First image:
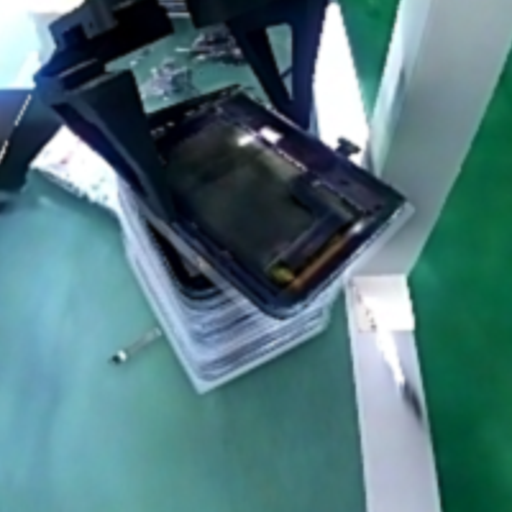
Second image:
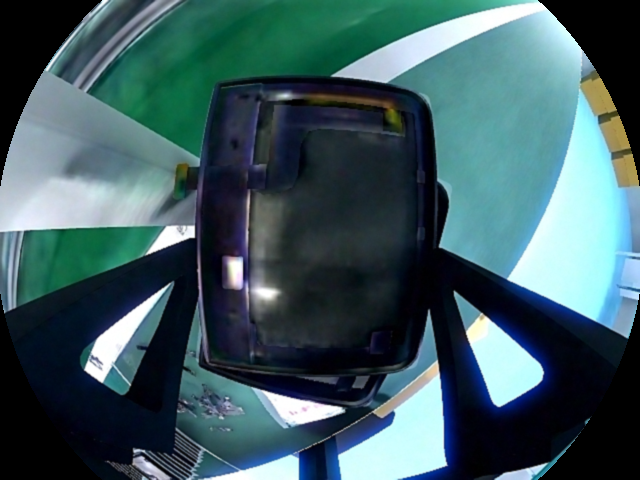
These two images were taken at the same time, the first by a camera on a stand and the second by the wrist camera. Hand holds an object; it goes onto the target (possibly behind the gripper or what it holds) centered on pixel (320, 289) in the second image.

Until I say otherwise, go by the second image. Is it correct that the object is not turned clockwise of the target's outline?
Yes

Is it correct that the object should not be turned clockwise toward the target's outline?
No

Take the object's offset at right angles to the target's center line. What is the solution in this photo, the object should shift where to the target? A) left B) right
B

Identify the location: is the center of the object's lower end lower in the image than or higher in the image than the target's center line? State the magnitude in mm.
25.2 mm higher

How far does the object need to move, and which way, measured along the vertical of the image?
25.2 mm toward the bottom

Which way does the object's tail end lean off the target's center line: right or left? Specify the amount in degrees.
1° left
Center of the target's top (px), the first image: (217, 170)
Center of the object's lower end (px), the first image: (255, 190)
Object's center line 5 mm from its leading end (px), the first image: (255, 184)
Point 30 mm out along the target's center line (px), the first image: (216, 128)
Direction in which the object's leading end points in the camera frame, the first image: [-0.07, 0.72, 0.69]
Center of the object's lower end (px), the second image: (316, 225)
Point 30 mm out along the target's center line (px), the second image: (326, 317)
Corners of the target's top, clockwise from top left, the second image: (262, 118), (454, 187), (367, 410), (197, 366)
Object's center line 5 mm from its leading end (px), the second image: (317, 225)
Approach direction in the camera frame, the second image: [-0.04, -0.05, 1.00]
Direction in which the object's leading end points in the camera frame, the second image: [-0.03, -0.06, 1.00]
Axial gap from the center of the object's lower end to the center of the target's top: 3.5 mm
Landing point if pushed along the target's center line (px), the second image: (316, 226)
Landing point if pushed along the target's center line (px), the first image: (254, 195)

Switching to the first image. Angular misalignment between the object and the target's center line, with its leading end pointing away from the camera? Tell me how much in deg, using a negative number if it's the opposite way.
-1

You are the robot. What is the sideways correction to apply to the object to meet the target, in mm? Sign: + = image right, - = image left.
-19.5 mm

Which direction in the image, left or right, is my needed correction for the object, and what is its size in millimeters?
Left, 19.5 mm
